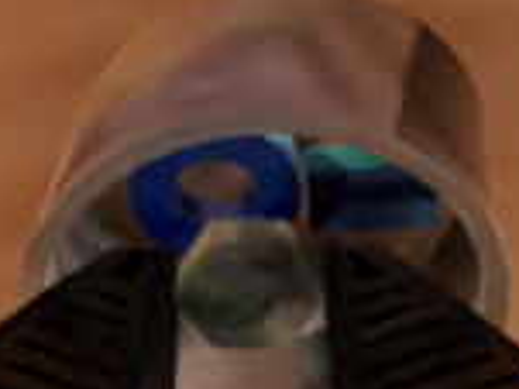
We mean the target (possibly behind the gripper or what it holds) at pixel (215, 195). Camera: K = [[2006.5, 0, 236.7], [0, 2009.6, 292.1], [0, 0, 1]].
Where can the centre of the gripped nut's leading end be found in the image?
(250,265)
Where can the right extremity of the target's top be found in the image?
(303,197)
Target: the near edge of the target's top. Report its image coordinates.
(217,124)
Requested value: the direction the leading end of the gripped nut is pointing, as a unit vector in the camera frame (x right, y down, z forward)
[0.03, -0.71, 0.70]
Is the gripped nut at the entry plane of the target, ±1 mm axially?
no
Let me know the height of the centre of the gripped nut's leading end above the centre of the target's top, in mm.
7.0 mm
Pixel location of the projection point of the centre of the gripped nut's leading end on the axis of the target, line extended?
(214,243)
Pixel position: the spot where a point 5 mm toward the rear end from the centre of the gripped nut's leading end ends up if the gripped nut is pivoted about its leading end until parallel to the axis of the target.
(249,301)
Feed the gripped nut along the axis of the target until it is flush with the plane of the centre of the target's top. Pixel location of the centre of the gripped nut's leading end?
(250,217)
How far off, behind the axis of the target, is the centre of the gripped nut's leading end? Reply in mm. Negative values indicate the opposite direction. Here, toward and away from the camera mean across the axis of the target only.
2.4
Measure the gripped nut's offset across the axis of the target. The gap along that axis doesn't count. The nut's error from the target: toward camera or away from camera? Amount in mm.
Away from camera, 2.4 mm.
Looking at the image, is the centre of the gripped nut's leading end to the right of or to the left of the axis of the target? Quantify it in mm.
right, 3.3 mm
